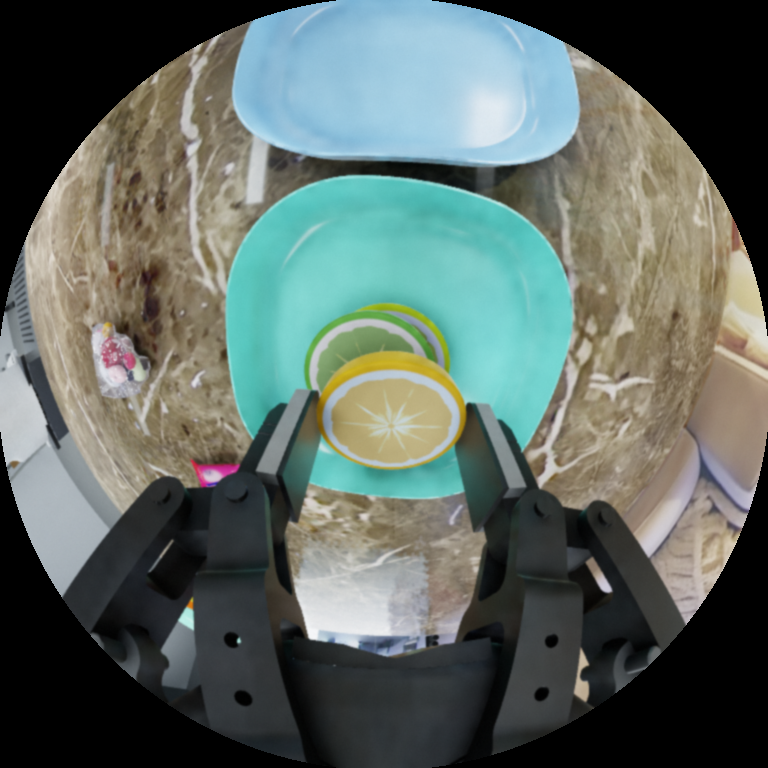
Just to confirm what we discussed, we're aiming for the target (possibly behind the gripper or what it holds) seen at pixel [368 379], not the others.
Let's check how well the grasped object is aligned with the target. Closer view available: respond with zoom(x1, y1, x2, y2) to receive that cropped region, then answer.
zoom(280, 210, 560, 490)
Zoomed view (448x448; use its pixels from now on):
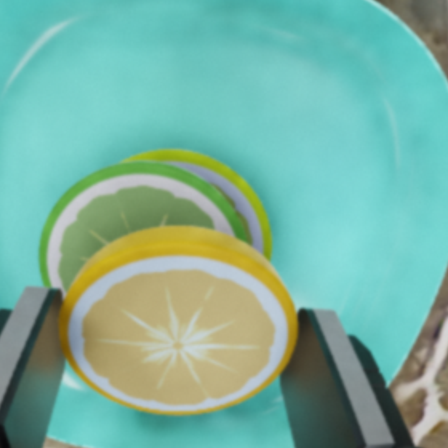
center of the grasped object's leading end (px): (177, 319)
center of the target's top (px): (142, 270)
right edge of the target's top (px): (249, 279)
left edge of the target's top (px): (36, 262)
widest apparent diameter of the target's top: 214 px
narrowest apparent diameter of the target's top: 190 px
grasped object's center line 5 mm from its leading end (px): (177, 335)
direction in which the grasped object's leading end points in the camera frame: [0.02, -0.60, 0.80]
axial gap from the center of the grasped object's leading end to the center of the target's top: 9.2 mm
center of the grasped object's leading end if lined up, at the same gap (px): (139, 289)
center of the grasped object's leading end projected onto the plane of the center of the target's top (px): (177, 299)

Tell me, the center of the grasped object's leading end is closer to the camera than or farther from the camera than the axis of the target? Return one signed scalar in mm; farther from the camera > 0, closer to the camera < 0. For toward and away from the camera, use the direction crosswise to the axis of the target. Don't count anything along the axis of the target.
6.8

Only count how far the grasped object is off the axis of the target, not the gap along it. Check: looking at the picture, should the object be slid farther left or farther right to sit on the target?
Farther left

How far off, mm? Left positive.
-8.9 mm

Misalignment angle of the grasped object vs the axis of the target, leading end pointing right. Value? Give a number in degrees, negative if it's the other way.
-1

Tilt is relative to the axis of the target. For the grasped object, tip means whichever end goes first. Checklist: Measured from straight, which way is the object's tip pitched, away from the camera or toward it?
The tip is pitched 10° toward the camera.

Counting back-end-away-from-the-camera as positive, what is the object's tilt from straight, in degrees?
10 degrees
